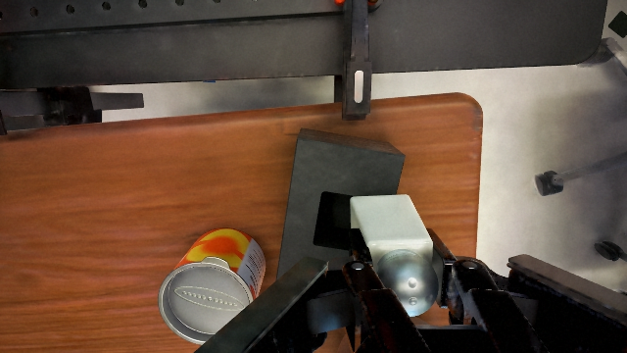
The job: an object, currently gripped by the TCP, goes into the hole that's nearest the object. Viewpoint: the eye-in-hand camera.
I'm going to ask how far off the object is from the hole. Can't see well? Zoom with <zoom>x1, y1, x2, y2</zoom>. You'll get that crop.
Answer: <zoom>250, 103, 500, 353</zoom>
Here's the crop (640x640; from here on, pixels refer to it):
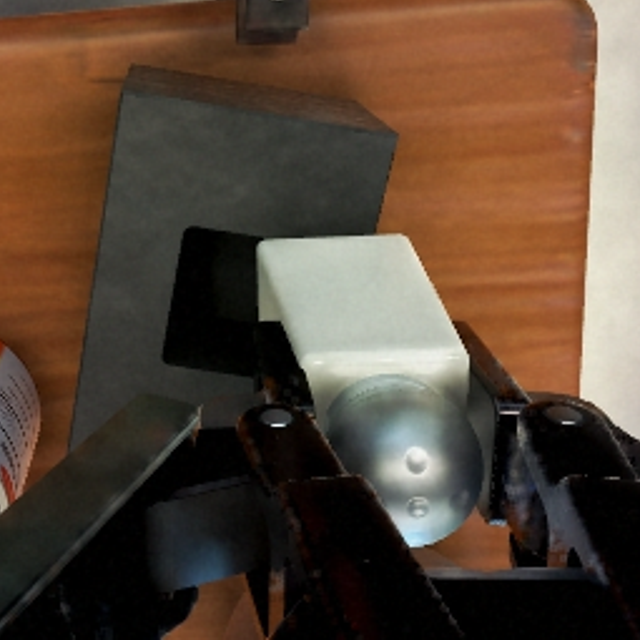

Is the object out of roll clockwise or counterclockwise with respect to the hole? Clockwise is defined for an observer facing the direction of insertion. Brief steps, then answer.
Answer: Across its leading end, its midline runs from (257, 308) to (406, 303)
Matched to the hole, that would run from (259, 294) to (404, 317)
So it's rolled about 12° counterclockwise
Answer: Counterclockwise

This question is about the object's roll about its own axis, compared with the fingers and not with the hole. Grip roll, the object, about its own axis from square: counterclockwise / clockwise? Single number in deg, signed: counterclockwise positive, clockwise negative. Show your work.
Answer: Across its leading end, its midline runs from (257, 308) to (406, 303)
Square in the fingers, that would run from (257, 306) to (406, 305)
So it's rolled about 2° counterclockwise
Answer: +2

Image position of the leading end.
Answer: (332, 306)

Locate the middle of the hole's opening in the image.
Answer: (246, 307)

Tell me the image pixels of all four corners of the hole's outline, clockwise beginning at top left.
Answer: (184, 224), (336, 248), (305, 386), (160, 363)

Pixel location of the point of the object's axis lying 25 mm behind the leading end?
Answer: (351, 351)

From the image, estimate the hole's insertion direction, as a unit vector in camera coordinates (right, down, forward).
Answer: [0.01, -0.26, 0.97]

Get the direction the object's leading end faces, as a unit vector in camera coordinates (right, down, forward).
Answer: [0.03, -0.25, 0.97]

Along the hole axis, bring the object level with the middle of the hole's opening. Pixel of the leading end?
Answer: (325, 291)

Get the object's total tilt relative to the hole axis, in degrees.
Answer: 1 degree
